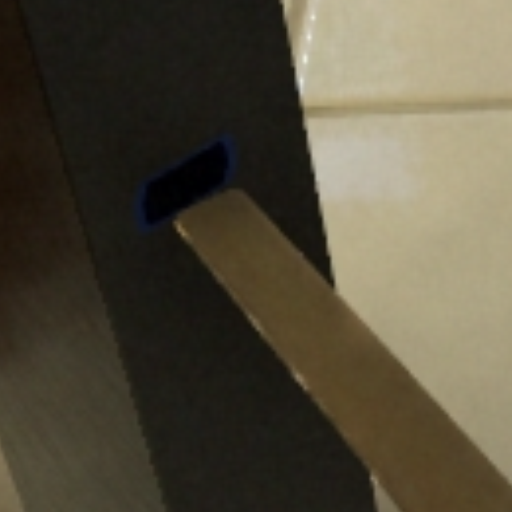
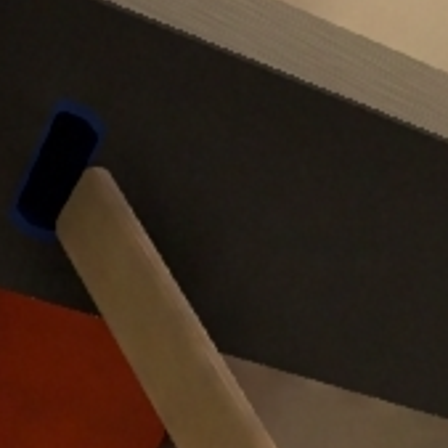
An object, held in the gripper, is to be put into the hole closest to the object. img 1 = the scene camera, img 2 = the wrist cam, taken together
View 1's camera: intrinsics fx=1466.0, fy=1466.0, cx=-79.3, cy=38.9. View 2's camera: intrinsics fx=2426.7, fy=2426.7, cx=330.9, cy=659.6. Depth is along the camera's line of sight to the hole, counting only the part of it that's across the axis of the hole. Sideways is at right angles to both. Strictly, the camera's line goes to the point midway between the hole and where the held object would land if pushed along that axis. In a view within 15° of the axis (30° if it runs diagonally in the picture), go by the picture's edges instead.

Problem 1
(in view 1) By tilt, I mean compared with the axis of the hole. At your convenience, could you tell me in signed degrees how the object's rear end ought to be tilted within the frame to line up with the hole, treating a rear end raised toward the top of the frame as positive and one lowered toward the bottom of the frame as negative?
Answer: +10°
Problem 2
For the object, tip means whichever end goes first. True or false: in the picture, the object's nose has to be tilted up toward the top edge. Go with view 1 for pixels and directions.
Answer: False
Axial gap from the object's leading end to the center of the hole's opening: 3.1 mm
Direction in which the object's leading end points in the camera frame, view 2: [-0.39, -0.68, 0.61]
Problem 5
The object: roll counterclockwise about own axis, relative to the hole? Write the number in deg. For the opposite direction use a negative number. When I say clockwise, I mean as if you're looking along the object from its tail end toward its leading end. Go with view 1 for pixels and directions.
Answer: 2
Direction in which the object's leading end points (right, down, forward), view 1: [-0.23, -0.41, 0.88]
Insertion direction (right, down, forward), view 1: [-0.44, -0.35, 0.82]
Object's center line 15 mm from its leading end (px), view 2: (163, 342)
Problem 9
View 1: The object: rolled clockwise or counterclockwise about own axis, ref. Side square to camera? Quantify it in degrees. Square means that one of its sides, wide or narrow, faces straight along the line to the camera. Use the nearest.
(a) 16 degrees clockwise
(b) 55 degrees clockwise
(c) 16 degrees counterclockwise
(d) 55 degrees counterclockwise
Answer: a
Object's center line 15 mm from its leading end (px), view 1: (305, 331)
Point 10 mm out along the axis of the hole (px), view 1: (274, 249)
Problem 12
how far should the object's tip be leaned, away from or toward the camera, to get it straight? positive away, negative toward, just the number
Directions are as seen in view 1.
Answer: -8°
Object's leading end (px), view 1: (207, 206)
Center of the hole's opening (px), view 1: (186, 183)
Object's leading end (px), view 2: (78, 197)
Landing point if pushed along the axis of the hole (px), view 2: (56, 178)
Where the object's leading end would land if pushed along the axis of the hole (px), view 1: (181, 187)
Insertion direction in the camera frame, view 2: [-0.53, -0.51, 0.67]
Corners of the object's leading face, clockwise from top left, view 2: (90, 159), (107, 165), (67, 233), (50, 229)
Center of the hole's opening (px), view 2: (57, 172)
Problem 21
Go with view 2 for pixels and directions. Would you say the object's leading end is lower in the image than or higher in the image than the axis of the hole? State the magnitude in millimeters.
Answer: 0.4 mm lower
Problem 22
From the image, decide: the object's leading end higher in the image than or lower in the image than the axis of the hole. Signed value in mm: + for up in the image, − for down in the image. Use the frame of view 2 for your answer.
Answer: -0.4
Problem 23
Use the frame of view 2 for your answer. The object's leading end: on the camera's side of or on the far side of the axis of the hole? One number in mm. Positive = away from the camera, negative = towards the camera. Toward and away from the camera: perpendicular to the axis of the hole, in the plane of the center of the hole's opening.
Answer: 0.2
